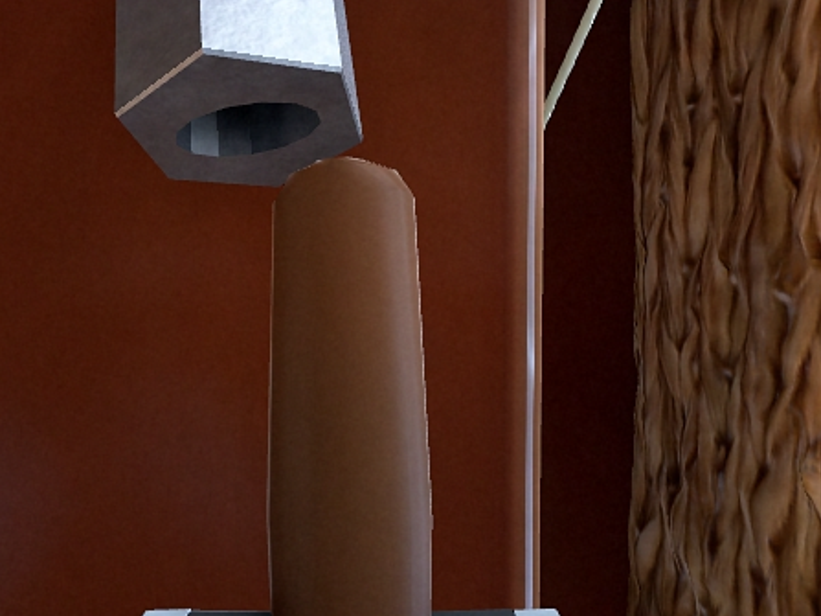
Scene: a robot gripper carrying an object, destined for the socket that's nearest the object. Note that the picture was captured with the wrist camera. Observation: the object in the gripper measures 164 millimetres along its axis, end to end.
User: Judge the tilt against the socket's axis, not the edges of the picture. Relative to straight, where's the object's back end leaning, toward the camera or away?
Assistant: It's leaning away from the camera.

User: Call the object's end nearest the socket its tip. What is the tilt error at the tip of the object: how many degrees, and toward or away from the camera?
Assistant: 16° toward the camera

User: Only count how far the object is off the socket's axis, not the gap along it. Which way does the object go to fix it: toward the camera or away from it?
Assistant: Away from the camera, 5.1 mm.

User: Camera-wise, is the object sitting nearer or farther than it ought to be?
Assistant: nearer

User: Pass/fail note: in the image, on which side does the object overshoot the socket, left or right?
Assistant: Right

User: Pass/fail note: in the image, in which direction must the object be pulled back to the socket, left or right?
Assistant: Left

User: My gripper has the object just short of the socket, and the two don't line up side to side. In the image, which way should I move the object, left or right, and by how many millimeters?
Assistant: Left, 11.2 mm

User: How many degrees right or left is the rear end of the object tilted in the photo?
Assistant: 5° left.
